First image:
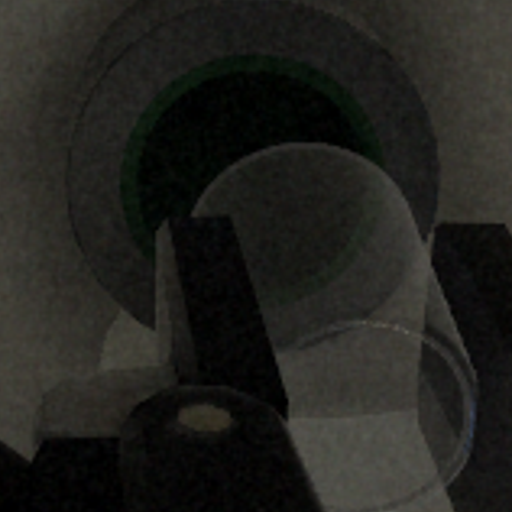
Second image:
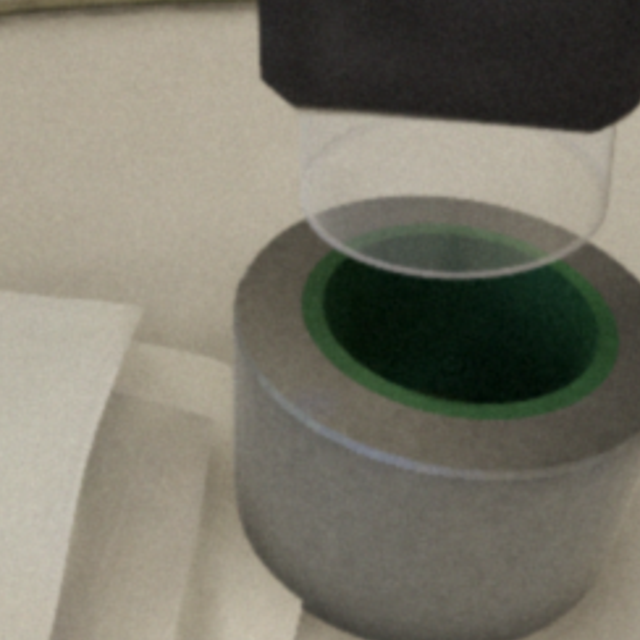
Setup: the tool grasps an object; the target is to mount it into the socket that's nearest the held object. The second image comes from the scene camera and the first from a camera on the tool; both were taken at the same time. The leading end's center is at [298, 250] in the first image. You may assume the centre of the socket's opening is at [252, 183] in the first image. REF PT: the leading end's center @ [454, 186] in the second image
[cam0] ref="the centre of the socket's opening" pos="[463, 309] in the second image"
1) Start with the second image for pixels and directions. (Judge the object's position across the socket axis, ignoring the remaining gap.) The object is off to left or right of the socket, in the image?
Left
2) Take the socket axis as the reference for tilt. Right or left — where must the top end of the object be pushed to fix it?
It must be pushed to the right.
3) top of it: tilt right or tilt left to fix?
right
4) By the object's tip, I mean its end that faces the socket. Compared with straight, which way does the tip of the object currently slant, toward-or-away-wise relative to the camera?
Away from the camera
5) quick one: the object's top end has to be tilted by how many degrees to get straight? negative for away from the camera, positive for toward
-4°
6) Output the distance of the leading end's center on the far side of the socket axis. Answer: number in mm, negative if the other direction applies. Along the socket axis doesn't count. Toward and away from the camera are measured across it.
-4.0
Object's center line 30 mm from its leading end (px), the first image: [352, 397]
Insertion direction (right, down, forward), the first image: [0.04, -0.22, 0.98]
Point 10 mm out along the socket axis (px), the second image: [483, 215]
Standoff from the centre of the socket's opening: 14.4 mm
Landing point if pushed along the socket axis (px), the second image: [427, 329]
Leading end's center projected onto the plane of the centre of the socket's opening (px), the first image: [285, 210]
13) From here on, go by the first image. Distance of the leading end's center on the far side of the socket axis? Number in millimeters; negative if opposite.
4.1
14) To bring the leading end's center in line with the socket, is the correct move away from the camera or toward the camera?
Toward
